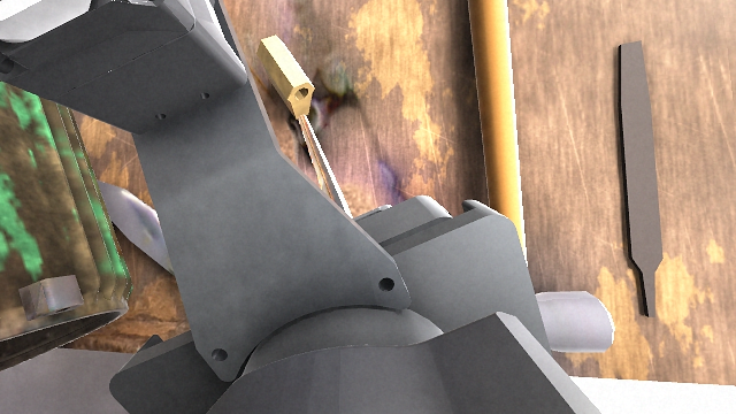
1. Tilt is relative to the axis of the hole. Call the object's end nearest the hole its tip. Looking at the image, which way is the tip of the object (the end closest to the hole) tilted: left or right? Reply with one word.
right
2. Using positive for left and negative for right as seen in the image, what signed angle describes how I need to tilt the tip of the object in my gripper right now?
11°
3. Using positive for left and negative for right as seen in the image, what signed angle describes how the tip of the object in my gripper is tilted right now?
-11°
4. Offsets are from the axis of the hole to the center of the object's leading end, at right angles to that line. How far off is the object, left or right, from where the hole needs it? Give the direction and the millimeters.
8.8 mm left
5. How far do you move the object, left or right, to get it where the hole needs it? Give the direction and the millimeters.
8.8 mm right
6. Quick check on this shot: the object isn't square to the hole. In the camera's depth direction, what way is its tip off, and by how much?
Away from the camera, 8°
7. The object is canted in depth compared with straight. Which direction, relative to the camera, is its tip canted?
Away from the camera
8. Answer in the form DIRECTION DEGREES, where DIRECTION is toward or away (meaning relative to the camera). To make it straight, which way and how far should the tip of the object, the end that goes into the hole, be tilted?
toward 8
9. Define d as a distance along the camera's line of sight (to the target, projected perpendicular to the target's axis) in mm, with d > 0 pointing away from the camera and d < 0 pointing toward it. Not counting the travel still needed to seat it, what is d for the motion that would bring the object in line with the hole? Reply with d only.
3.2
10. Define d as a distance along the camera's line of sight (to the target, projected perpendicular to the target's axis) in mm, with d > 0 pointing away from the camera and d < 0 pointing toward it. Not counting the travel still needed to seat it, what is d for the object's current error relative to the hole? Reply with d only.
-3.2
